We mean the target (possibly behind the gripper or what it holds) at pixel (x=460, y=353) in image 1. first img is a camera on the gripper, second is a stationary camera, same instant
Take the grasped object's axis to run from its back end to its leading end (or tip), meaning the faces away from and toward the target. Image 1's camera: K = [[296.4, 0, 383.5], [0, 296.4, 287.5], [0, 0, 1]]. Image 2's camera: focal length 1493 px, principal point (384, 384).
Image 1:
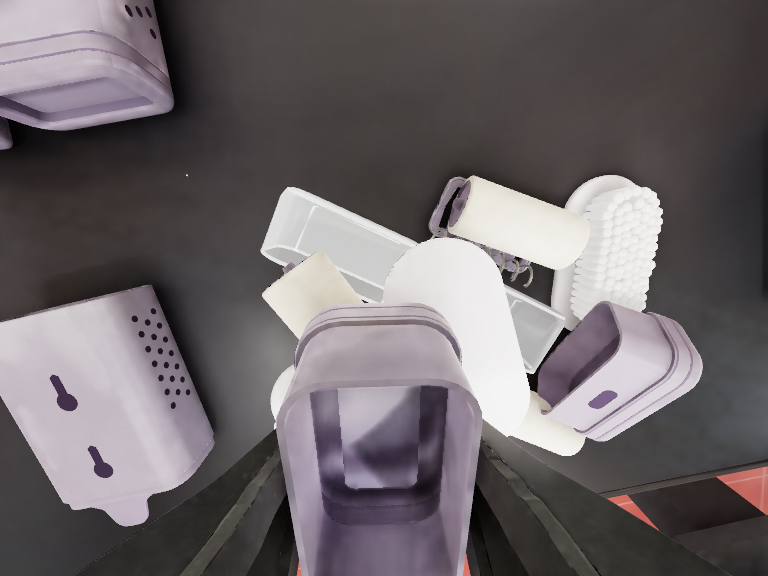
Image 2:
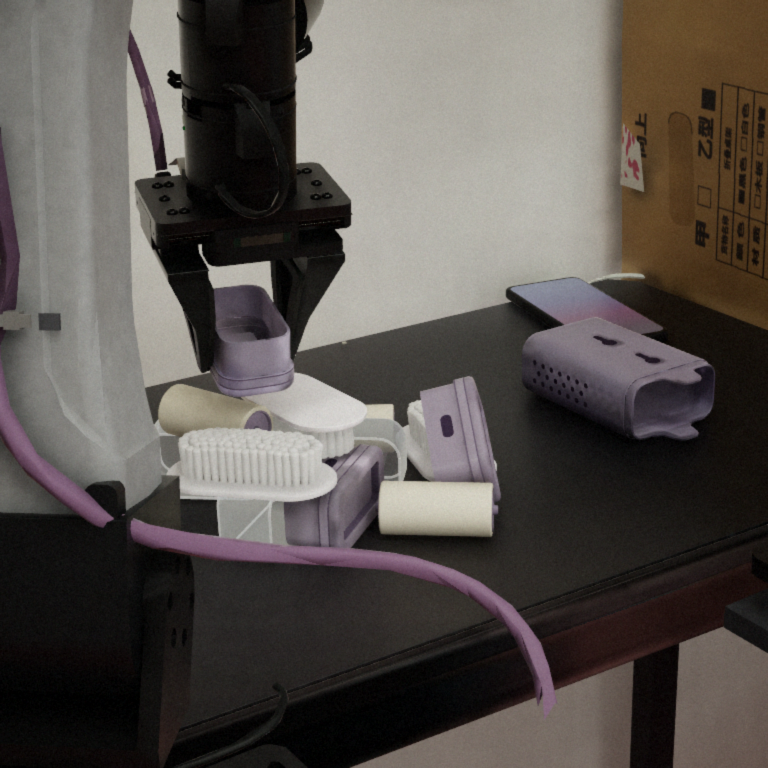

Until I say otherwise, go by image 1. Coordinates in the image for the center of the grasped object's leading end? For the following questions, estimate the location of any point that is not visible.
(379, 408)
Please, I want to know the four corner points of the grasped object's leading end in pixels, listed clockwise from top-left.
(301, 302), (452, 299), (438, 487), (323, 492)
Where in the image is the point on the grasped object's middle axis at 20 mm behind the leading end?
(381, 465)
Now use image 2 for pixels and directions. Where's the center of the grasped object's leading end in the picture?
(244, 364)
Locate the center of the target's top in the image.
(301, 397)
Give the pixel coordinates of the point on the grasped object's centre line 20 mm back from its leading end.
(243, 332)
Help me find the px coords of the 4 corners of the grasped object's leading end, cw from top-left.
(193, 340), (263, 331), (298, 390), (224, 401)
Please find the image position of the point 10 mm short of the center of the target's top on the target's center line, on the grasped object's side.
(300, 381)
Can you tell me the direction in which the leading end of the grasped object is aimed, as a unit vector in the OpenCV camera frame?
[-0.02, 0.88, 0.48]
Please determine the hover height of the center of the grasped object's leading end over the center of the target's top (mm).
27.0 mm
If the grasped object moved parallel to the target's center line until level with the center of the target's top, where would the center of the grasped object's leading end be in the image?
(247, 409)
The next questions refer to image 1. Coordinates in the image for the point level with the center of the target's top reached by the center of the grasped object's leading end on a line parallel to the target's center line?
(379, 366)
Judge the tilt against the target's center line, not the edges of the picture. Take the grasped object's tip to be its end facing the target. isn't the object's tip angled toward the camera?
yes
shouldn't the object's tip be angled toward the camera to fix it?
no
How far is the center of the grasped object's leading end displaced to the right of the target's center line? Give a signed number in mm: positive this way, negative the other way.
-32.9
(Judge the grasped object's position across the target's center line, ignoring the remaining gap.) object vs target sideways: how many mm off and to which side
32.9 mm, left
